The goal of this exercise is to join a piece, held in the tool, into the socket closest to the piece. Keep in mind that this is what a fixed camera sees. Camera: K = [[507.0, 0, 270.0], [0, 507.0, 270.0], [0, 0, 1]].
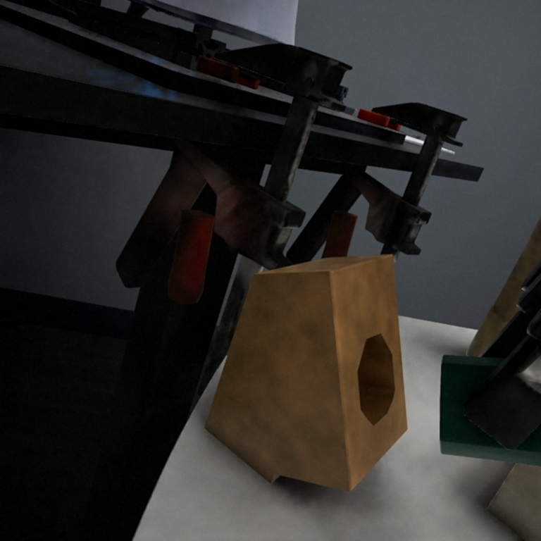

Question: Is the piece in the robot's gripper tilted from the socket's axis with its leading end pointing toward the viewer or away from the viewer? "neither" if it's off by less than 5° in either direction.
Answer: toward
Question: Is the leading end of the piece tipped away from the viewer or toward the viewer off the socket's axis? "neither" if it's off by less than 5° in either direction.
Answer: toward
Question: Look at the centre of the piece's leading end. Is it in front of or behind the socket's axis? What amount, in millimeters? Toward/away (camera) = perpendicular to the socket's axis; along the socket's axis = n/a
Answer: 0.5 mm in front
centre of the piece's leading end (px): [440, 402]
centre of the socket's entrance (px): [377, 378]
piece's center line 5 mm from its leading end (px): [452, 403]
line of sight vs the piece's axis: 87°
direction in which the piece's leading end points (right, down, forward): [-0.93, 0.00, 0.36]
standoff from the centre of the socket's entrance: 28.9 mm
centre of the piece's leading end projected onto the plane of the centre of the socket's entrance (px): [376, 394]
